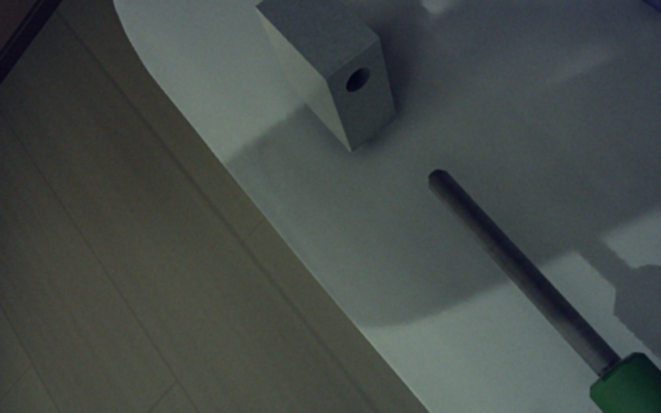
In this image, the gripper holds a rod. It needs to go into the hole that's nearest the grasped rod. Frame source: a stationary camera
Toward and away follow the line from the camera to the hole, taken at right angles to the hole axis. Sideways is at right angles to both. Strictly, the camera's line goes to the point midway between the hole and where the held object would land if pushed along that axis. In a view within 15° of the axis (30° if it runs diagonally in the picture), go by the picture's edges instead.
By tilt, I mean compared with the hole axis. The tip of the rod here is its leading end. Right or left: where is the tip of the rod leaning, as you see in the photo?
right

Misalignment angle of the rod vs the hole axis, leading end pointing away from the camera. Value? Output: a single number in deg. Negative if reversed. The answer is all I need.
3.1

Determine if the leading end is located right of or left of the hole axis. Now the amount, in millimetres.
Left, 3.2 mm

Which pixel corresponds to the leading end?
(433, 174)

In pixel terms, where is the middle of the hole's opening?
(358, 79)

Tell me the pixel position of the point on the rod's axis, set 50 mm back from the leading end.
(577, 331)

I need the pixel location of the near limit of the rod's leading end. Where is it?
(429, 171)

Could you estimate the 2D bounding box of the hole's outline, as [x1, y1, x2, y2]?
[346, 67, 370, 92]

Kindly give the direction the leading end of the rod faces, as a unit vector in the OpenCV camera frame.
[-0.55, -0.70, 0.47]

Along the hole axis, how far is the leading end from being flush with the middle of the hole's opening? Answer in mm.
34.3 mm

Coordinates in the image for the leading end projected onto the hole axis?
(442, 164)

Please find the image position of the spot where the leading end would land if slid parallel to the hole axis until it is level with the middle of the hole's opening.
(350, 88)
